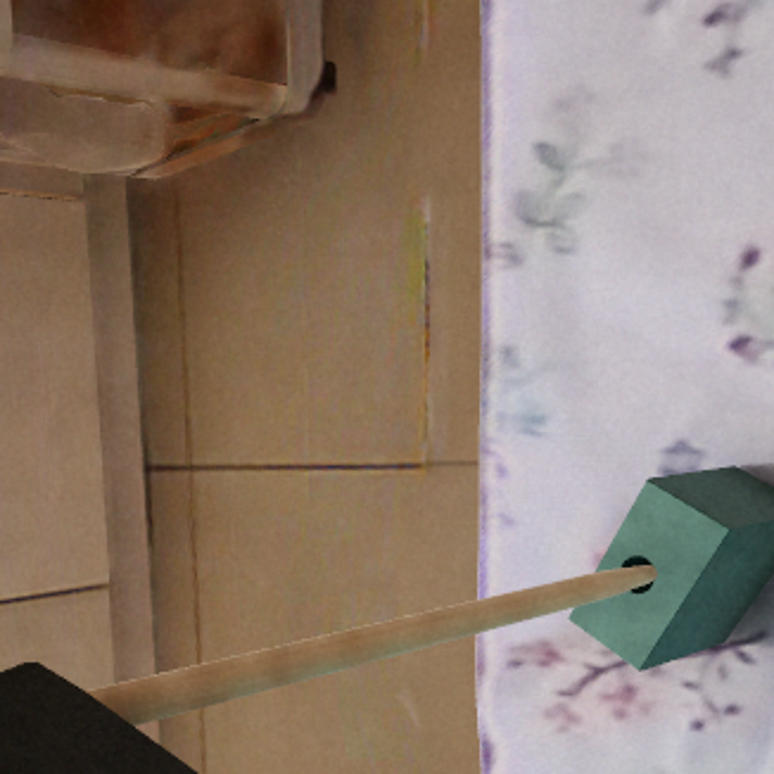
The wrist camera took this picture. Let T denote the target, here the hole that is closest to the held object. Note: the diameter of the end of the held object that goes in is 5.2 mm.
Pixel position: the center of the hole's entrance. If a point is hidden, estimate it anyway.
[637, 574]
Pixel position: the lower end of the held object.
[650, 573]
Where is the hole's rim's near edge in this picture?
[655, 570]
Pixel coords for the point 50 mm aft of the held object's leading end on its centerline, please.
[521, 605]
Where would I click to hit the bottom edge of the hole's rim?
[641, 593]
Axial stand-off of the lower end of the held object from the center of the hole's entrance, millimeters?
6 mm
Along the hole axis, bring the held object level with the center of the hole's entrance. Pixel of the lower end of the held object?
[664, 569]
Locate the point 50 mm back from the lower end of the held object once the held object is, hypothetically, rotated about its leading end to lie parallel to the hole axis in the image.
[504, 609]
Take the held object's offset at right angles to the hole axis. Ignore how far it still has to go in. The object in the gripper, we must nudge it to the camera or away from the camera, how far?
Away from the camera, 6 mm.
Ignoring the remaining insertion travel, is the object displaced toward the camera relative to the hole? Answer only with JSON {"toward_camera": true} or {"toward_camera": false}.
{"toward_camera": true}
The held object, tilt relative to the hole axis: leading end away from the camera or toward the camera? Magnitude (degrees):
away, 4°
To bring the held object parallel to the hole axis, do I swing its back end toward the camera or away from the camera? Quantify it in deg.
away, 4°
